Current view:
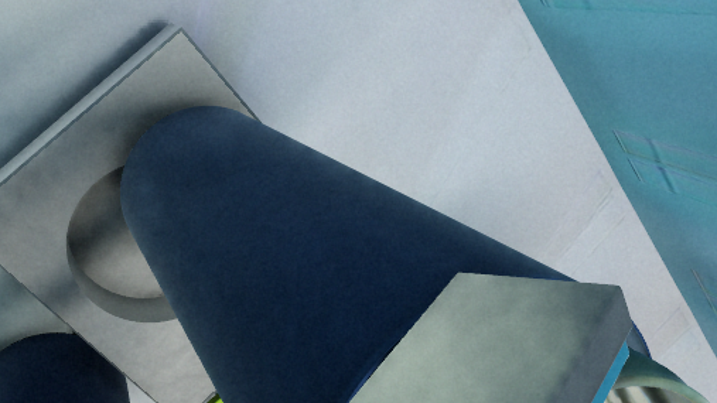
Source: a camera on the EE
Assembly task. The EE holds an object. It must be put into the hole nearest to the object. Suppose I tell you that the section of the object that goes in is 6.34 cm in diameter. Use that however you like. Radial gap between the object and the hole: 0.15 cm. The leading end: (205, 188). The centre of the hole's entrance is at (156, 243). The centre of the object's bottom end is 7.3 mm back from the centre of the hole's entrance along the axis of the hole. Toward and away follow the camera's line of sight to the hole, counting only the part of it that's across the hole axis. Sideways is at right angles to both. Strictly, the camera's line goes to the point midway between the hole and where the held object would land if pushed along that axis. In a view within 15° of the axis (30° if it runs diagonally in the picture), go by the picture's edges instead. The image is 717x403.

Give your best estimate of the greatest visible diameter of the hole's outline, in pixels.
176
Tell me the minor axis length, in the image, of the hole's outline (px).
161
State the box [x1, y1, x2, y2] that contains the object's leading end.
[120, 105, 283, 267]
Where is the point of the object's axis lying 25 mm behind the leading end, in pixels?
(222, 205)
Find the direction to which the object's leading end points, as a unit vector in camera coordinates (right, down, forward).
[-0.38, -0.25, 0.89]
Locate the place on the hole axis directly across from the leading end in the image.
(158, 249)
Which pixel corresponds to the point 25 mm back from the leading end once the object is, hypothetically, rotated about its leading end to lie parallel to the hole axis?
(217, 206)
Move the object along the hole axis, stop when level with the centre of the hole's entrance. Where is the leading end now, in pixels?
(202, 184)
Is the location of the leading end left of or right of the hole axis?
Right
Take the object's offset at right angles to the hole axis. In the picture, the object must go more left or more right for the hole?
More left
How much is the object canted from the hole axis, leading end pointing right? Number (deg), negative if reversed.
-4
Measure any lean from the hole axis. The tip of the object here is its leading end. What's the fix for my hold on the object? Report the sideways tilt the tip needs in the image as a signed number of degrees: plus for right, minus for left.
4°
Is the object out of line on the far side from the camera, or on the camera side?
On the camera side, 13 mm.
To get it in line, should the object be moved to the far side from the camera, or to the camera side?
To the far side from the camera, 13 mm.
